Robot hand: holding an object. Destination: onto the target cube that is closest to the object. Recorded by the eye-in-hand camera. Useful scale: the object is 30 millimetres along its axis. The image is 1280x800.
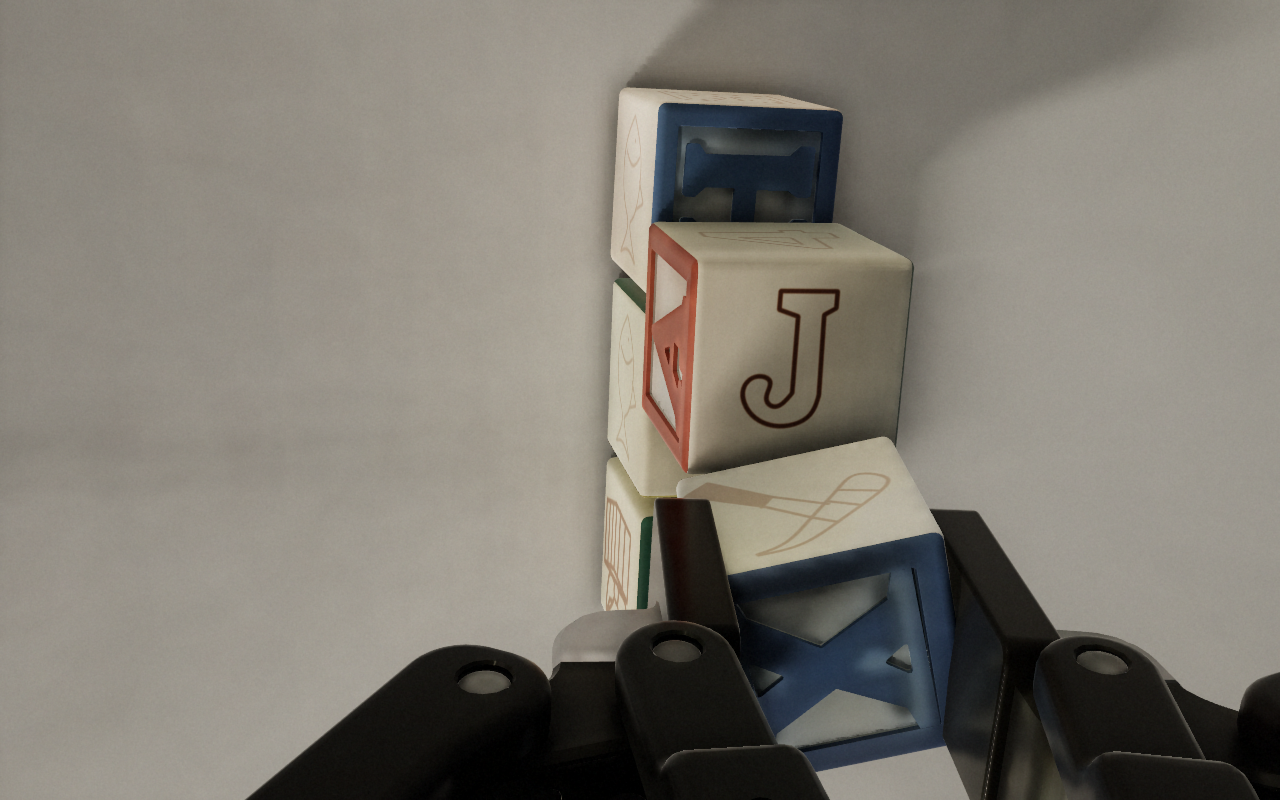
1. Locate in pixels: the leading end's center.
(800, 549)
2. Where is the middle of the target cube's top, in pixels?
(731, 453)
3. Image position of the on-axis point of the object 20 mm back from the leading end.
(824, 622)
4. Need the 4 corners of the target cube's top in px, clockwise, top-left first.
(643, 408), (822, 403), (815, 495), (639, 502)
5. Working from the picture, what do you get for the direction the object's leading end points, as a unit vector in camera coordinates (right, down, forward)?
[-0.04, -0.35, 0.94]
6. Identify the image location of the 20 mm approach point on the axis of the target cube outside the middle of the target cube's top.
(768, 498)
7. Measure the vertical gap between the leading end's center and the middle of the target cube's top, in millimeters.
32.9 mm
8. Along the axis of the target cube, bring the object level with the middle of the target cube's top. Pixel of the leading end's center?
(735, 468)
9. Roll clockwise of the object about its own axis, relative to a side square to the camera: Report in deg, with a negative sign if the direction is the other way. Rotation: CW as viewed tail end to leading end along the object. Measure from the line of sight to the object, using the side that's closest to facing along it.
+6.4
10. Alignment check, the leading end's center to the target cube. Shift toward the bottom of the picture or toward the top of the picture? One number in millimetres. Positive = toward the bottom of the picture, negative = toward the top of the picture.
-2.7
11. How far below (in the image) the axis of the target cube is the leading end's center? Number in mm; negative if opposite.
+2.7
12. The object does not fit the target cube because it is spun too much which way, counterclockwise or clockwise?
counterclockwise
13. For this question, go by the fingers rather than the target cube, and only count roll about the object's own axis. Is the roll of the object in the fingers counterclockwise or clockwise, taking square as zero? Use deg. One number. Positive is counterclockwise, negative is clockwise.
+15.0
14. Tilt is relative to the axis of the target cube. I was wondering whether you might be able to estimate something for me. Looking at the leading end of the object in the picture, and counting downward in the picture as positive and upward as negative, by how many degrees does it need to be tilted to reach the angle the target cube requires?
+3.0°
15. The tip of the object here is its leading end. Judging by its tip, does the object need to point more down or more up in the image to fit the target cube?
down
